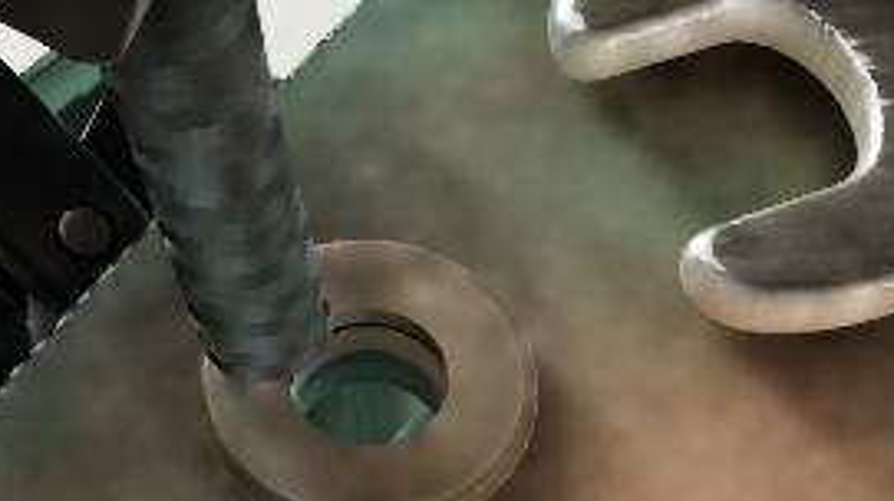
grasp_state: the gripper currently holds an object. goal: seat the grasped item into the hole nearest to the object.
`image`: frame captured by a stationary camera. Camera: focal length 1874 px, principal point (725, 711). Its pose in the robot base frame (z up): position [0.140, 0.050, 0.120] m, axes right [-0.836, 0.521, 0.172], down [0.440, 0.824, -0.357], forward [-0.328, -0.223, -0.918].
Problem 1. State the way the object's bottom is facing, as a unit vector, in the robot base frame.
[-0.08, 0.15, -0.99]
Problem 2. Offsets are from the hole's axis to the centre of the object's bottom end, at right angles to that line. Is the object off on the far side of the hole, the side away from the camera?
Yes
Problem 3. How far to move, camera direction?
1.7 mm toward the camera.
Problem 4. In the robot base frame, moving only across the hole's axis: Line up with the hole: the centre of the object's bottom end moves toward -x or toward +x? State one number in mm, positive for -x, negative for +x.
5.4
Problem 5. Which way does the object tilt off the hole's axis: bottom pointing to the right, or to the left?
right
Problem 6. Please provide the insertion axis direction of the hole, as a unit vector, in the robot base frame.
[0.00, 0.00, -1.00]
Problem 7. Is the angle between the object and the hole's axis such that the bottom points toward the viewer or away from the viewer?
toward
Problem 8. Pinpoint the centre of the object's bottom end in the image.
(269, 335)
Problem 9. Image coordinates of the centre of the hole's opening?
(369, 377)
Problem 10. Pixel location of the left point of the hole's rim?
(287, 378)
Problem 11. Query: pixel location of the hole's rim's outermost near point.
(373, 447)
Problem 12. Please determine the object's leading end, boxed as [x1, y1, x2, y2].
[202, 283, 335, 388]
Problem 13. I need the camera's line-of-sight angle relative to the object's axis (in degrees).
39 deg
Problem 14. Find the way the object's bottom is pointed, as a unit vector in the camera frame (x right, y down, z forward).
[-0.03, 0.44, 0.90]
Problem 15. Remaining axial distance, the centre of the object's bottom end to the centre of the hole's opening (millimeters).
2.9 mm
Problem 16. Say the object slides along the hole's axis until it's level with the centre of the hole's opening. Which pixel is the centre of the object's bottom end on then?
(271, 357)
